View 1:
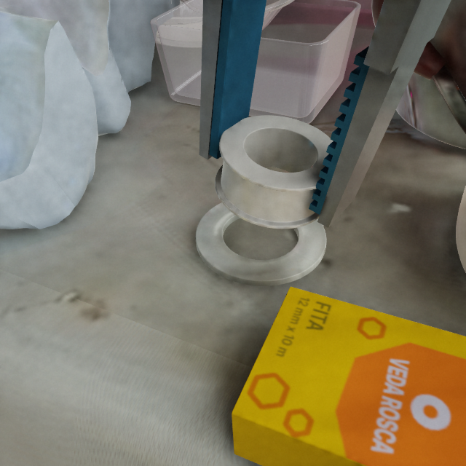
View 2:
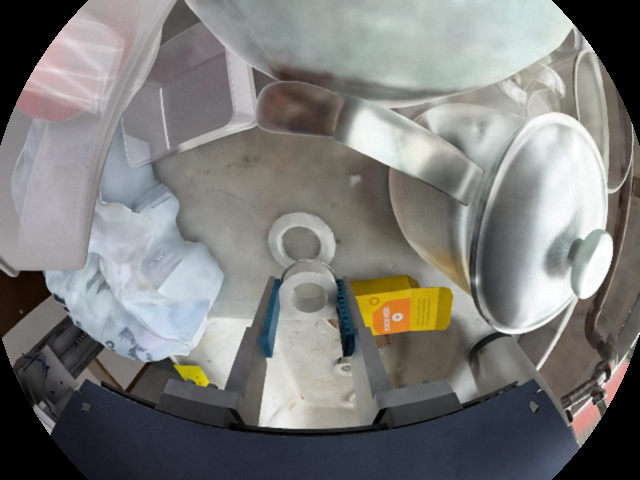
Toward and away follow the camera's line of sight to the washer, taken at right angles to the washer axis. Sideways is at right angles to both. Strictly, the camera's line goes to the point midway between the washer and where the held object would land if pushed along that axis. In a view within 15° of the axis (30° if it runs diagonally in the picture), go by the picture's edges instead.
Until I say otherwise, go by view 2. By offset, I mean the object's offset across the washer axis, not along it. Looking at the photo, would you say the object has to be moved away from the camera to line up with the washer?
No

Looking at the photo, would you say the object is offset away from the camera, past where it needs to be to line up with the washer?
Yes

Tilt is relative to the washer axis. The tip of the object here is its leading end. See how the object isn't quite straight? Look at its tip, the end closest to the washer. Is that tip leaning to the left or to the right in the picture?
Left

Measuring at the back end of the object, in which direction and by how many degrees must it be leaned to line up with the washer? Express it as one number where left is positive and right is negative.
+8.8°

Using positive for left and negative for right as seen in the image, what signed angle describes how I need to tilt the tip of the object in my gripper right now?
-8.8°

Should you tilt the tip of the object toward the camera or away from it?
toward

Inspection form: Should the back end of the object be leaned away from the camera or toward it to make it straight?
The back end should be leaned 4.3° away from the camera.

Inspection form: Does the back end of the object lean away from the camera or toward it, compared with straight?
The back end leans 4.3° toward the camera.

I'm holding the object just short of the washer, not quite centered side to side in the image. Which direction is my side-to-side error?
Rightward.

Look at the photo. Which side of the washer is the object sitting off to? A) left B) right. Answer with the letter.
B

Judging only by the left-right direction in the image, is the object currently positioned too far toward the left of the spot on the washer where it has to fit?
No
